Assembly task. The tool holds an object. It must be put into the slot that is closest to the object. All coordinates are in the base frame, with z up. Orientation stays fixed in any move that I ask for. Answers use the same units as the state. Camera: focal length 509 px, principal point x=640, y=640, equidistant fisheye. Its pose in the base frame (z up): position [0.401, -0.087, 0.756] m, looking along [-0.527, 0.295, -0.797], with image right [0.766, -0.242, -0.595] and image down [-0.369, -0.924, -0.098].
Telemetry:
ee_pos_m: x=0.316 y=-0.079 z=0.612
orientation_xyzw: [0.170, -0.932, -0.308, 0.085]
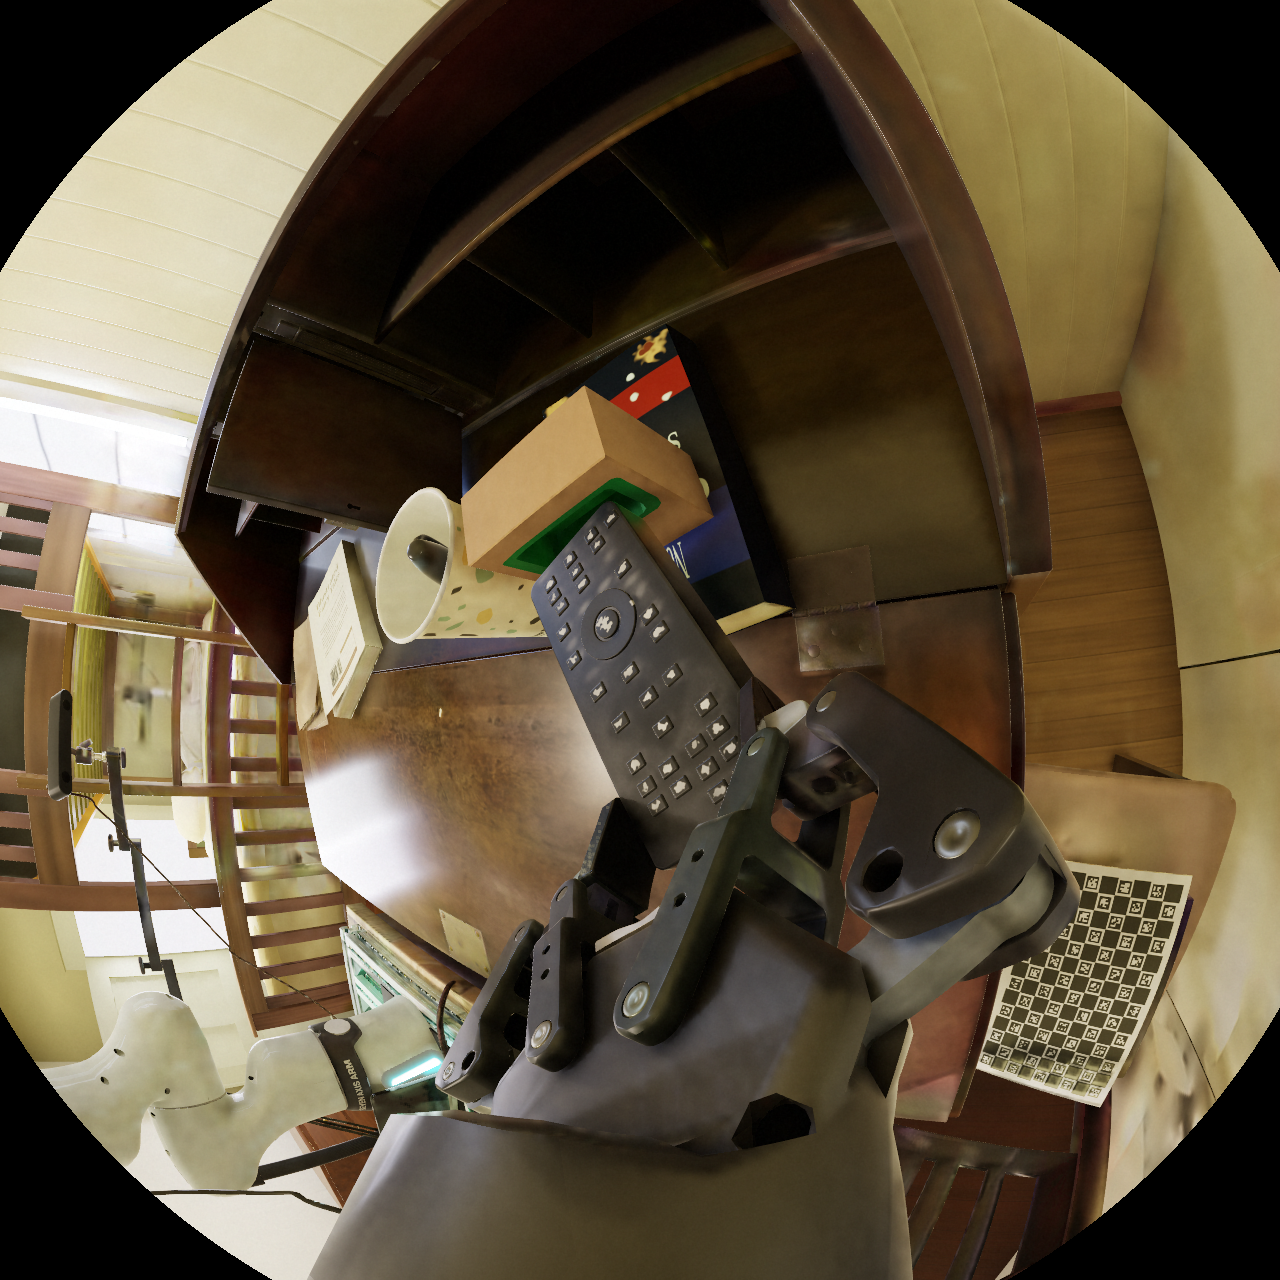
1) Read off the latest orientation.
[0.170, -0.932, -0.308, 0.085]
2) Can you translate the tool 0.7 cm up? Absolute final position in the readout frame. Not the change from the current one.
x=0.316 y=-0.079 z=0.619
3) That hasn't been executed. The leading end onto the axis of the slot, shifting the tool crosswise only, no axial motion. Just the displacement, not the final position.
x=0.000 y=0.000 z=0.000
